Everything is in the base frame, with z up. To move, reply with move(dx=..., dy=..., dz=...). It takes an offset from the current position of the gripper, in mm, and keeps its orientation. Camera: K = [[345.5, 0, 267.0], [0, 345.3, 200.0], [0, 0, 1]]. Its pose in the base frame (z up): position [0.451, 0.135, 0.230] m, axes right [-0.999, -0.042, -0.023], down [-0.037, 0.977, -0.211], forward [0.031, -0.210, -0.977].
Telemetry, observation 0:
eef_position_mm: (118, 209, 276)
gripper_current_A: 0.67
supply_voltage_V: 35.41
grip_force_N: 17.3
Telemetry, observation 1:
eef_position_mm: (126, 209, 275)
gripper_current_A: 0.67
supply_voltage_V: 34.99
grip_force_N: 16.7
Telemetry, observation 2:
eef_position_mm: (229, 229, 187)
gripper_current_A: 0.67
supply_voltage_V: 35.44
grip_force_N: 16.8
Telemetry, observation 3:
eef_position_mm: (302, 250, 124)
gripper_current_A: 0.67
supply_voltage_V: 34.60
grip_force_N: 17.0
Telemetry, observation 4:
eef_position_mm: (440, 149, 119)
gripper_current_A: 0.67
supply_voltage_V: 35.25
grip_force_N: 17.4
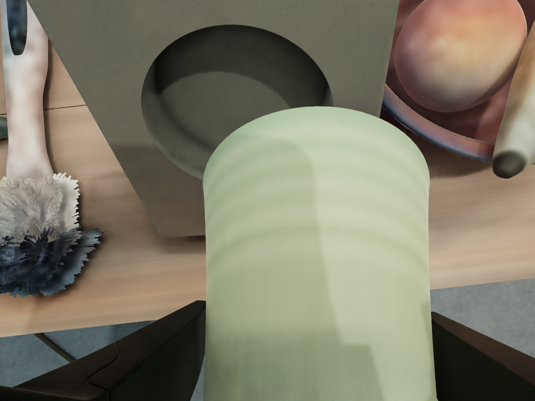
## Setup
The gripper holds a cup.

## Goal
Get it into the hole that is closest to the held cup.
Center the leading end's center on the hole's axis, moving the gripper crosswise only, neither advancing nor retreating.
move(dx=29, dy=-2, dz=5)
